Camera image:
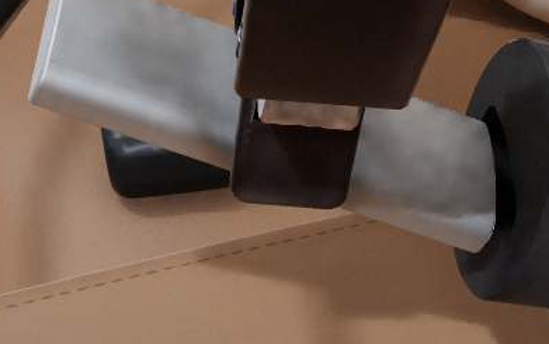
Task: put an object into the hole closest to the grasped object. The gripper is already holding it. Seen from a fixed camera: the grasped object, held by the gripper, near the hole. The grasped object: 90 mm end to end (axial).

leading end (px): (484, 182)
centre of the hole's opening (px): (498, 168)
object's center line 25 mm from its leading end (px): (371, 143)
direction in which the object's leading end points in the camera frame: [0.90, 0.31, 0.31]
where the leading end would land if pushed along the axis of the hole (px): (501, 185)
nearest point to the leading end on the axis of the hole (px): (481, 165)

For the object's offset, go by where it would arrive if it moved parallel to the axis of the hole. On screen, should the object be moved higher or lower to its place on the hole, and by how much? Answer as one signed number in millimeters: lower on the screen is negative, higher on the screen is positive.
+3.3 mm

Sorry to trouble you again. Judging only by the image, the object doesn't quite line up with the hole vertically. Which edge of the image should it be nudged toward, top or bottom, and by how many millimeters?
Top, 3.3 mm

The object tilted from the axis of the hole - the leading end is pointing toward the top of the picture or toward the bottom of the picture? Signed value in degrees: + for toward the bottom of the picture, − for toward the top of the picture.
+10

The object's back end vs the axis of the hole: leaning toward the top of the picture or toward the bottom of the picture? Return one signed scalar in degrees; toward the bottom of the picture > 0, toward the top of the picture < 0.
-10

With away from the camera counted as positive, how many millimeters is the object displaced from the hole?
-3.1 mm

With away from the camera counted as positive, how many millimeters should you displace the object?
3.1 mm

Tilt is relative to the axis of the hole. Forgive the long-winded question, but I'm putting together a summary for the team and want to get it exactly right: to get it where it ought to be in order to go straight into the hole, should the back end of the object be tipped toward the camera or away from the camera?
Away

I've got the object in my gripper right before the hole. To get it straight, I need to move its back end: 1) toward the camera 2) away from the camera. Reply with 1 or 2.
2
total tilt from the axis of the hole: 10°
